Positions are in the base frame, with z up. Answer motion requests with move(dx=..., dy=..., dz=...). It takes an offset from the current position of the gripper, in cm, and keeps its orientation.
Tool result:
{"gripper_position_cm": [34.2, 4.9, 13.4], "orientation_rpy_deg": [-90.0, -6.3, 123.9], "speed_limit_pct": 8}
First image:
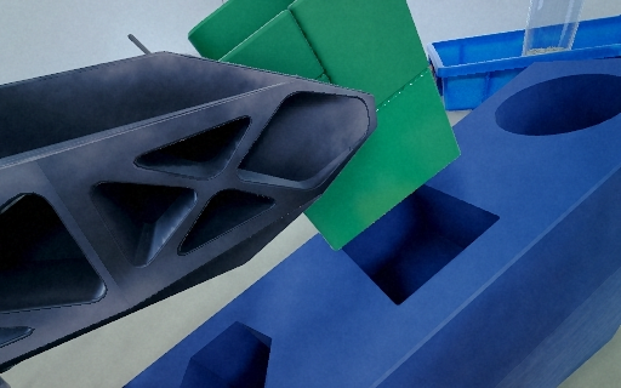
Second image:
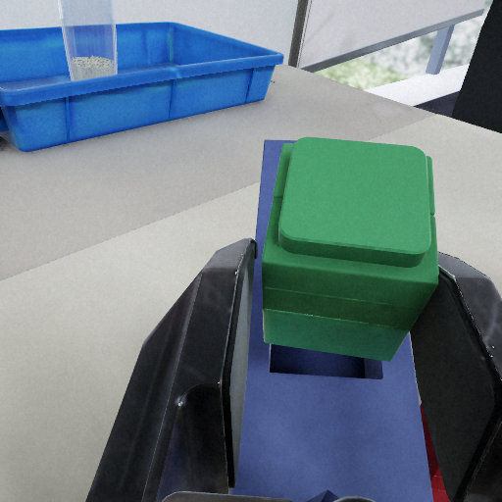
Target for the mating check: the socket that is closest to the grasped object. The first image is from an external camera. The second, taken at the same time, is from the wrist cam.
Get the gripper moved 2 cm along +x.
move(dx=2.0, dy=0.0, dz=0.0)
